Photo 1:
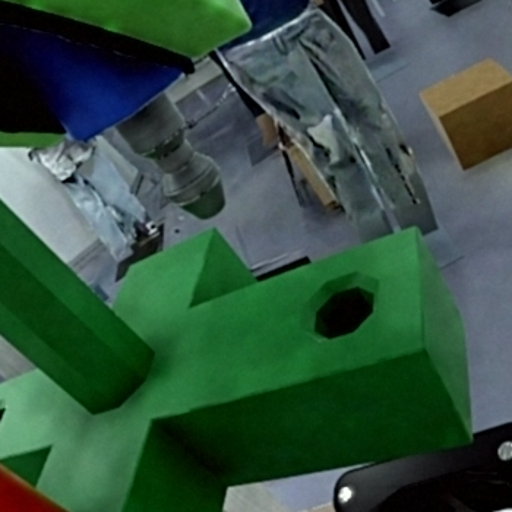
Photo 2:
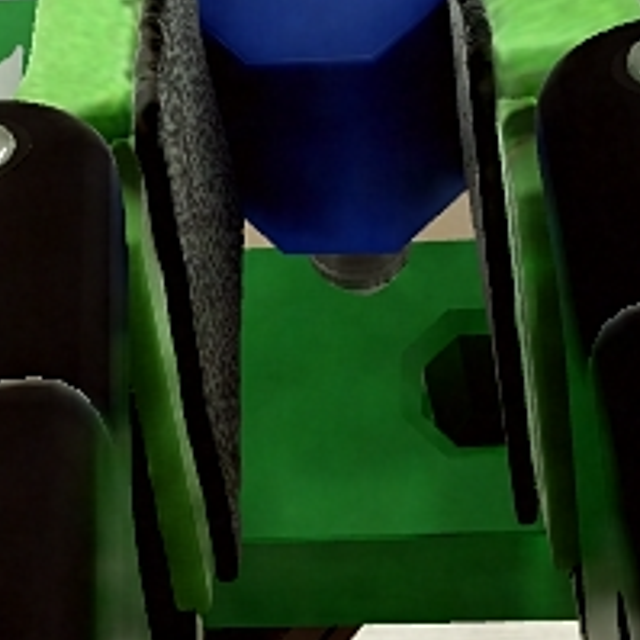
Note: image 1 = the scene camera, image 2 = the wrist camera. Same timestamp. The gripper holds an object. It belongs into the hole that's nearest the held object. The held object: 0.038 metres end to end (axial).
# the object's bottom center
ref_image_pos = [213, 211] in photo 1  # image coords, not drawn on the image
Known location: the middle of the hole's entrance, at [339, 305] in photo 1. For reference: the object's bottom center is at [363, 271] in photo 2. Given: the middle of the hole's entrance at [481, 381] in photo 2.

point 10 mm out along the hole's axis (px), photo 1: [303, 252]
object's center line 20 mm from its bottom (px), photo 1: [116, 79]
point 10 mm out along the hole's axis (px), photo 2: [470, 325]
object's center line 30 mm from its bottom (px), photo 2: [326, 21]
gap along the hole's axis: 20.8 mm
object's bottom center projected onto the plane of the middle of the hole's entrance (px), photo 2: [396, 393]
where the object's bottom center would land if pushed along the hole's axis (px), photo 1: [299, 321]
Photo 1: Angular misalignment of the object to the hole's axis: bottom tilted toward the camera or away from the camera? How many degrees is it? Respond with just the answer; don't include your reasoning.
0°
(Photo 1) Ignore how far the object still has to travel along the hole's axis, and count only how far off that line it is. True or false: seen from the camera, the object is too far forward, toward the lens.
False
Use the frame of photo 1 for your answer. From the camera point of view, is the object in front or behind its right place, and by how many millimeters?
Behind, 2.4 mm
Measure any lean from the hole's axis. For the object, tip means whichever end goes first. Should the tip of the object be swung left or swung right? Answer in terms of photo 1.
It should be swung right.
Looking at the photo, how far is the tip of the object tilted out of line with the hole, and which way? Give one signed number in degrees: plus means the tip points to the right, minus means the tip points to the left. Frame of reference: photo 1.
-3°
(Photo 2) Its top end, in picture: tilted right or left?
right
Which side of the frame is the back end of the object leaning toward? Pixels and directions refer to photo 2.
Right
